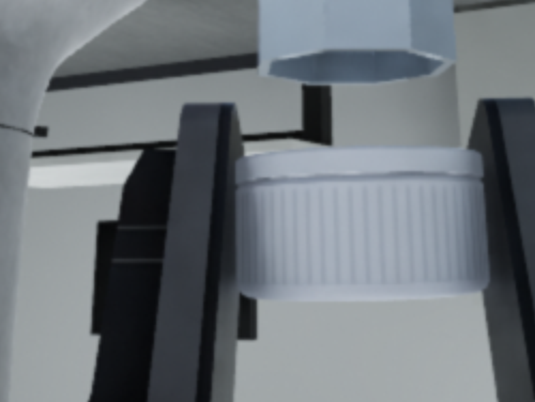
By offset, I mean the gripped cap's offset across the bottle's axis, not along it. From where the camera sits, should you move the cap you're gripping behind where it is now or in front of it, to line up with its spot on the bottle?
In front
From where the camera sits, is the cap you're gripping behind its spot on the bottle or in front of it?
Behind
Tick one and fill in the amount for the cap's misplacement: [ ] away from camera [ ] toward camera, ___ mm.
Away from camera, 4.0 mm
